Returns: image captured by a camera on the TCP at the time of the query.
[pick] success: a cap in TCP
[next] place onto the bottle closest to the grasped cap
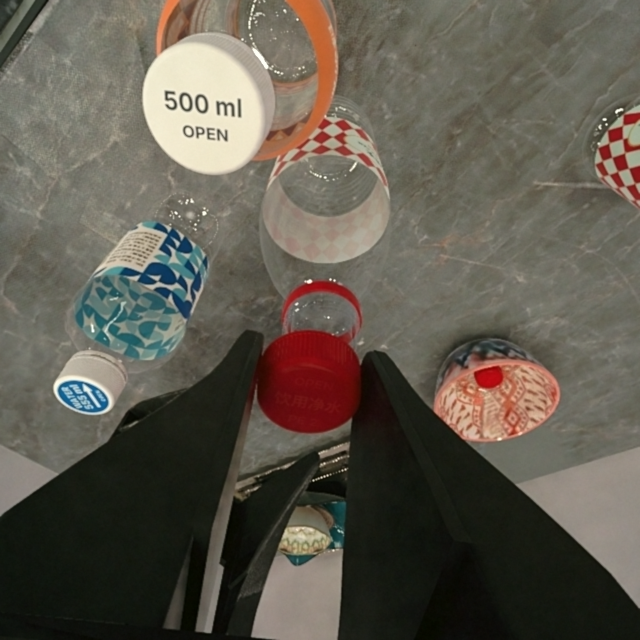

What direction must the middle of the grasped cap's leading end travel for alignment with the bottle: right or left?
right
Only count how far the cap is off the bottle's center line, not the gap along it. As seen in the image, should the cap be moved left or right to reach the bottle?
Right
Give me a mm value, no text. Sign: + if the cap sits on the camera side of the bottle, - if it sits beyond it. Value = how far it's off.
8
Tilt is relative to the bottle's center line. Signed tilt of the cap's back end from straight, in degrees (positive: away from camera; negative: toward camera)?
-4°
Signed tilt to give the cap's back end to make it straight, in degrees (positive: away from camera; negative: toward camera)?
+4°
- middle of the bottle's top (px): (320, 344)
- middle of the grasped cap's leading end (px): (310, 369)
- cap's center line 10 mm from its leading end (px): (308, 395)
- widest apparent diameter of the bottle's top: 72 px
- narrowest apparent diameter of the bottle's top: 53 px
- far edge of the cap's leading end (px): (308, 404)
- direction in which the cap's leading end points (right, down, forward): [0.02, -0.58, 0.82]
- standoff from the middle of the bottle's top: 19 mm
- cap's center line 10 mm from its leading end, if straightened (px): (308, 396)
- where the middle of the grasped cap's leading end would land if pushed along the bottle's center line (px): (312, 326)
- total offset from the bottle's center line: 8 mm
